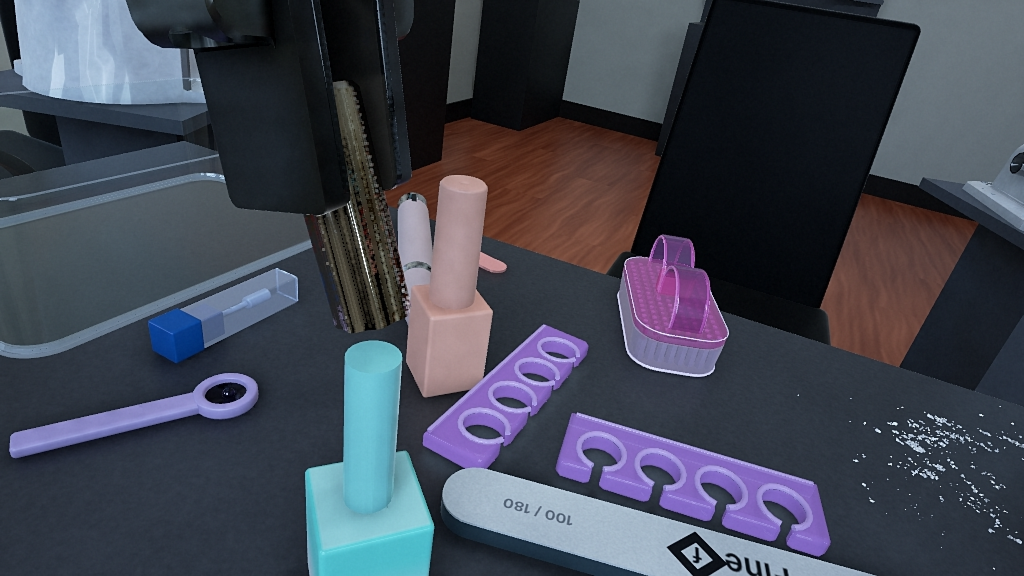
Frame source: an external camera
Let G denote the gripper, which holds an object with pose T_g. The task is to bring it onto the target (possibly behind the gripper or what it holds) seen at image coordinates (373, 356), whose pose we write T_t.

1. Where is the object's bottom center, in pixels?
(374,316)
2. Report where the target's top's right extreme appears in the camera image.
(402,356)
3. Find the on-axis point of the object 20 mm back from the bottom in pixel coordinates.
(349,221)
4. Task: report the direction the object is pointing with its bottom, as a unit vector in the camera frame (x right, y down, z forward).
[0.16, 0.93, 0.34]
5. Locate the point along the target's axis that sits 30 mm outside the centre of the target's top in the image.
(379,225)
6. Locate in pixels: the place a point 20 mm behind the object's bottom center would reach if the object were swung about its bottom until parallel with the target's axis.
(377,225)
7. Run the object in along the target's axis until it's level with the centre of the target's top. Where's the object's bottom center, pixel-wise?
(372,357)
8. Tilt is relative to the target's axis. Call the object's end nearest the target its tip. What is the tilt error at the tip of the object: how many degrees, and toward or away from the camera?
12° toward the camera
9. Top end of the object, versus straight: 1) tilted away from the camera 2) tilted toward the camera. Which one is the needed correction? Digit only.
2
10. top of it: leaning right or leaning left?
left
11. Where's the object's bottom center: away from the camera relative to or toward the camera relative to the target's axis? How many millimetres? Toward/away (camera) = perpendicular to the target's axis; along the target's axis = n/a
Toward, 0.3 mm
